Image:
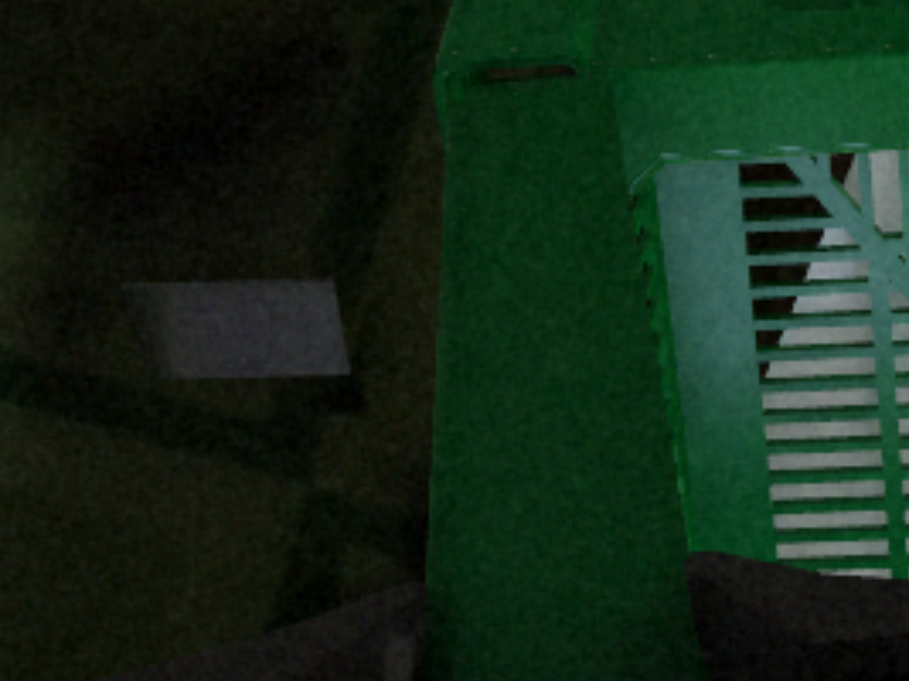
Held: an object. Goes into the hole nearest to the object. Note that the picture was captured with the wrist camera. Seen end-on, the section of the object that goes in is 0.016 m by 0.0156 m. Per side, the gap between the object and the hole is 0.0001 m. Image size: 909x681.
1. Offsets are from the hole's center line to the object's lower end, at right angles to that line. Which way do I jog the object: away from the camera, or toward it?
away
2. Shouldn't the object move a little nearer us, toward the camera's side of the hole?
No
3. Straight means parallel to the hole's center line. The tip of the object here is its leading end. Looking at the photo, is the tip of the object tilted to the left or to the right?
To the left.
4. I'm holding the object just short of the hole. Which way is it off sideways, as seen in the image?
Right.
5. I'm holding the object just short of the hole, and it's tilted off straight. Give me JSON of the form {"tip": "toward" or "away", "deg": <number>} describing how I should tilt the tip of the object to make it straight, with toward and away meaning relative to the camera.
{"tip": "toward", "deg": 16}
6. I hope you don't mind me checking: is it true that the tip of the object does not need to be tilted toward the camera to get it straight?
No
